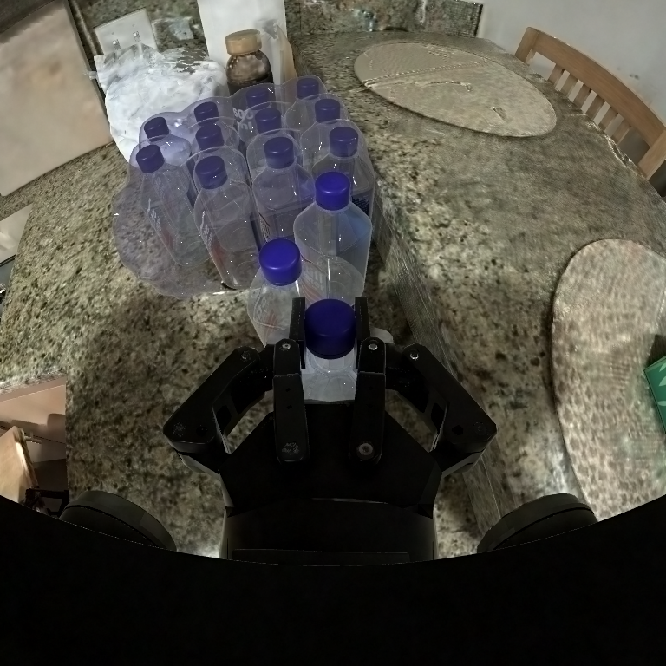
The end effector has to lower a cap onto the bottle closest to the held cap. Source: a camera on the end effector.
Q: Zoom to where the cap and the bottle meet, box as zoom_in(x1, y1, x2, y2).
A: zoom_in(280, 290, 380, 390)
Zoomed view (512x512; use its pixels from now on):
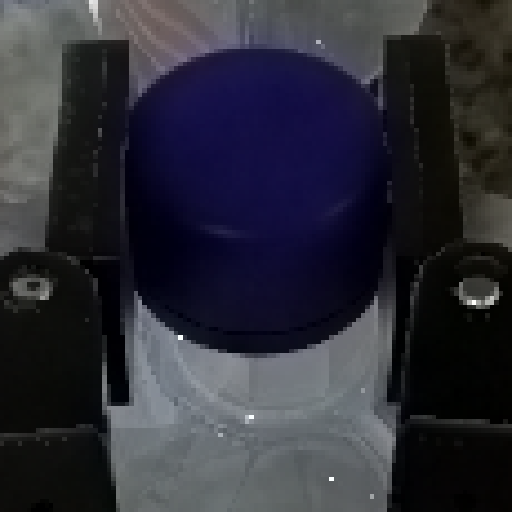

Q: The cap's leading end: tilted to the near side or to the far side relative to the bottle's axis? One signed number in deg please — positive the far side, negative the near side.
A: -16

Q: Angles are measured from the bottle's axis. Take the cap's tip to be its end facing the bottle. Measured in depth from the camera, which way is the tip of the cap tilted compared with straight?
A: Toward the camera
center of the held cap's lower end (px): [258, 251]
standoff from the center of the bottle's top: 6.2 mm
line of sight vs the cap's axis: 39°
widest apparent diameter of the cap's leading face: 261 px
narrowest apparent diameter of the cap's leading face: 201 px
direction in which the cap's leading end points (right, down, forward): [0.01, 0.64, 0.77]
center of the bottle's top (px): [274, 267]
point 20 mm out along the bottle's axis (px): [274, 196]
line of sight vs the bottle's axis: 22°
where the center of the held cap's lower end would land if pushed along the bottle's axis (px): [258, 272]
